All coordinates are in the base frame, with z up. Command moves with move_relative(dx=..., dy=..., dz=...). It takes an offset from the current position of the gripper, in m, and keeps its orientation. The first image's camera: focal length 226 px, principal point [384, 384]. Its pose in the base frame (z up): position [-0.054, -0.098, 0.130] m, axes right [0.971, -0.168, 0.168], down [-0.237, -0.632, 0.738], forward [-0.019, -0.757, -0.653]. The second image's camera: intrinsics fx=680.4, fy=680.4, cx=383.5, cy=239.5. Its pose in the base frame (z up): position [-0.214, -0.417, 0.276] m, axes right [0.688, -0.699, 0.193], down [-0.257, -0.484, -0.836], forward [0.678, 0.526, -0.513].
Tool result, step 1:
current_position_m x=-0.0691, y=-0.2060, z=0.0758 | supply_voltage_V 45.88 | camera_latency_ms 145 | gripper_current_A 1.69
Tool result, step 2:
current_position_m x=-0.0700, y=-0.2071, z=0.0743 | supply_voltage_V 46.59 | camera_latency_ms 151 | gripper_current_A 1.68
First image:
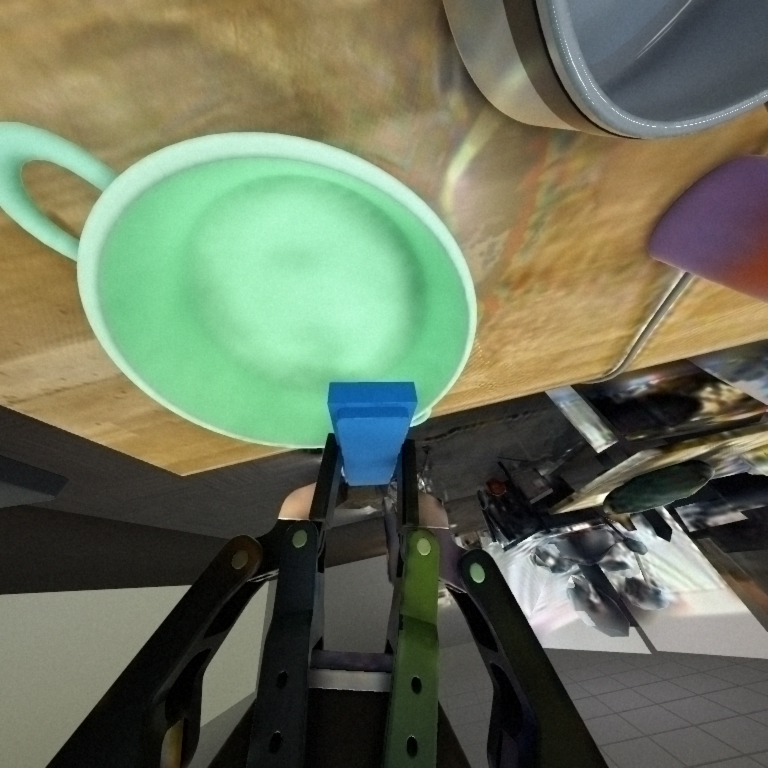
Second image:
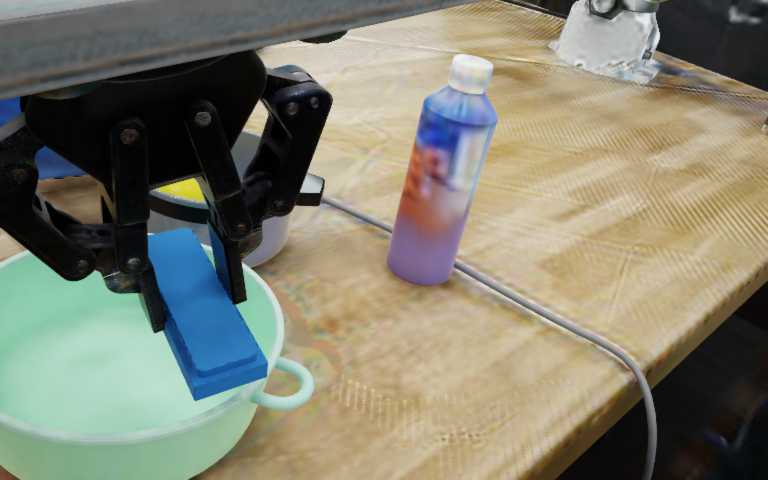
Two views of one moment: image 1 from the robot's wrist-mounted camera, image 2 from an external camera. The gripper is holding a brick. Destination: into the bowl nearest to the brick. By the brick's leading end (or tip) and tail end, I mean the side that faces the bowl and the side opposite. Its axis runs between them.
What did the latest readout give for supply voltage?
46.59 V
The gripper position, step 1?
x=-0.0691, y=-0.2060, z=0.0758
